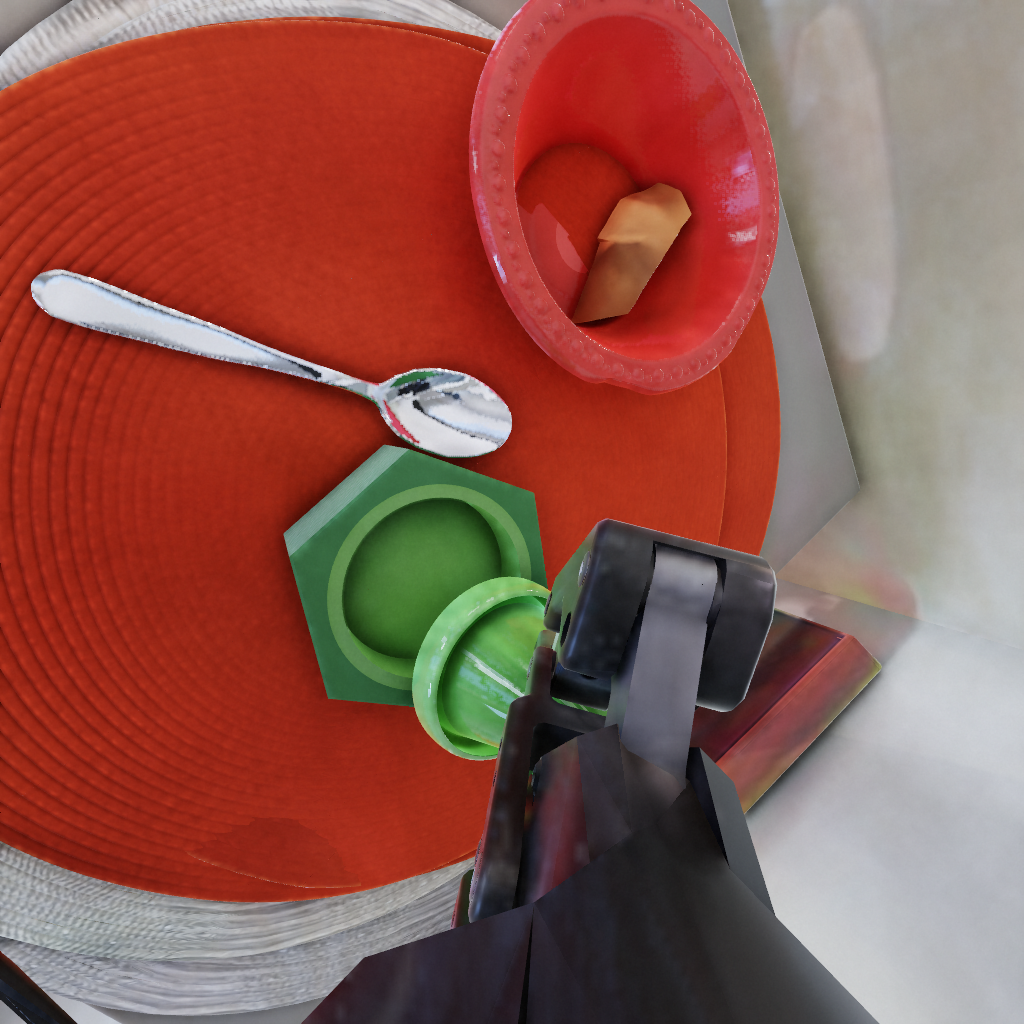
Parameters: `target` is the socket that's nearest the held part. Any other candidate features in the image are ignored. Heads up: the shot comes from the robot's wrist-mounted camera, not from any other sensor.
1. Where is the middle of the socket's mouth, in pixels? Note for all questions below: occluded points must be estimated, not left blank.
(438, 589)

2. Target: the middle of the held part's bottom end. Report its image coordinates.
(493, 662)

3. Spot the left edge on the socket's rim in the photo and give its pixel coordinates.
(341, 604)

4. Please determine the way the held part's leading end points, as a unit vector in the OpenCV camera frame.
[-0.57, -0.18, 0.80]

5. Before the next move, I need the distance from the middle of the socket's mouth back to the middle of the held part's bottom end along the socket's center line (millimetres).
11 mm

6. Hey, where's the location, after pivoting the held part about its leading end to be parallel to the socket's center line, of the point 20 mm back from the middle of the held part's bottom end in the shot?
(516, 685)

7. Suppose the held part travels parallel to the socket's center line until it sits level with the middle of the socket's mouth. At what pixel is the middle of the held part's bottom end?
(482, 651)

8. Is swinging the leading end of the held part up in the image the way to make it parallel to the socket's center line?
No

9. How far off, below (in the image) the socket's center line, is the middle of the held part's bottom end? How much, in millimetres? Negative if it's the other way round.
29

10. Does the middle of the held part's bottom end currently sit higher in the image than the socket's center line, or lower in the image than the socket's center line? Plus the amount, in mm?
Lower, 29 mm

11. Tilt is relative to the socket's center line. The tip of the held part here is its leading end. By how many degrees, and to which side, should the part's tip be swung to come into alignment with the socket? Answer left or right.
8.6 degrees, right
